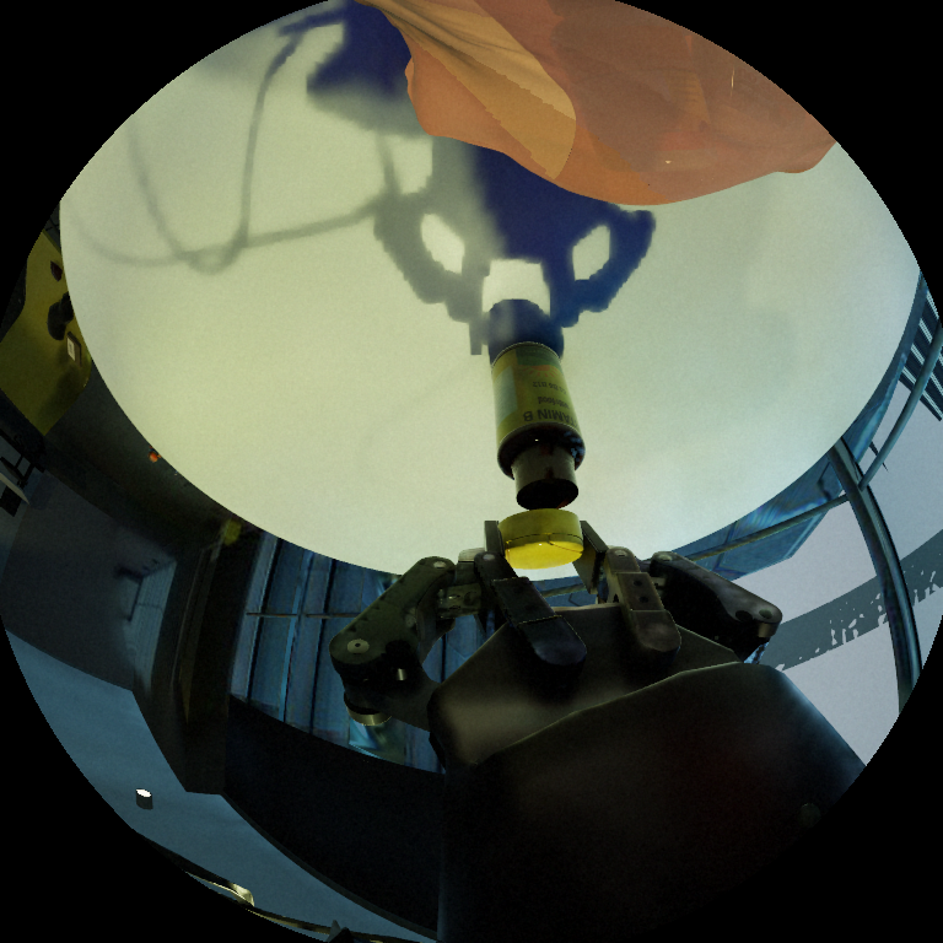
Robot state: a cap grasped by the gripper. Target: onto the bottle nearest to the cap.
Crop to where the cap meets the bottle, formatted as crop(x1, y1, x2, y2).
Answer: crop(450, 420, 630, 600)
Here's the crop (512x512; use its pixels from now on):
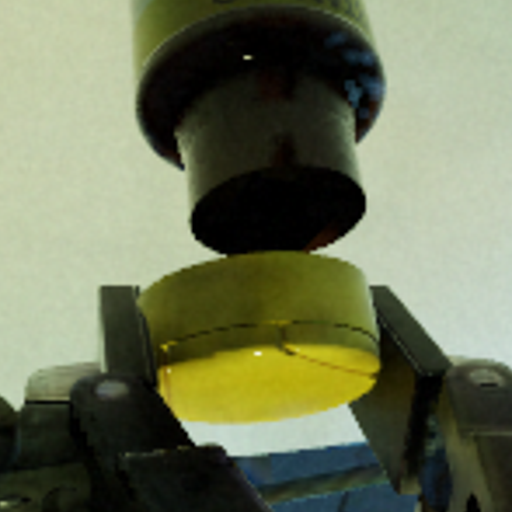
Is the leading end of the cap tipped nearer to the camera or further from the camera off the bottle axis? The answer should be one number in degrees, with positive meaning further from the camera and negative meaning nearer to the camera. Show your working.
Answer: If it were straight, the cap would be seen about 64° from end-on
It's seen about 69° from end-on
Its rear end leans 69 - 64 = 5° further from the camera, so its leading end points nearer to the camera
Answer: -5
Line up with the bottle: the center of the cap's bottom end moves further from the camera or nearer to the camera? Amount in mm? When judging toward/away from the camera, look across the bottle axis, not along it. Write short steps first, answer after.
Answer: Leading end at x=253, y=300, bottle at x=278, y=216
Gap along the axis ≈ 16.7 mm
Pushed straight on, it lands at x=243, y=216
Its miss has a component of 5.1 px nearer to the camera
Scale that way ≈ 2.89 px/mm
Offset = 5.1 / 2.89 = 1.8 mm
Answer: Further, 1.8 mm
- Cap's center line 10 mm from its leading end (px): x=258, y=356
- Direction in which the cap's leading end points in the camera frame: [-0.01, -0.86, 0.51]
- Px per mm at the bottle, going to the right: 5.6
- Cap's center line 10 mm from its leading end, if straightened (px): x=258, y=354
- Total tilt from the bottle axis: 5 degrees
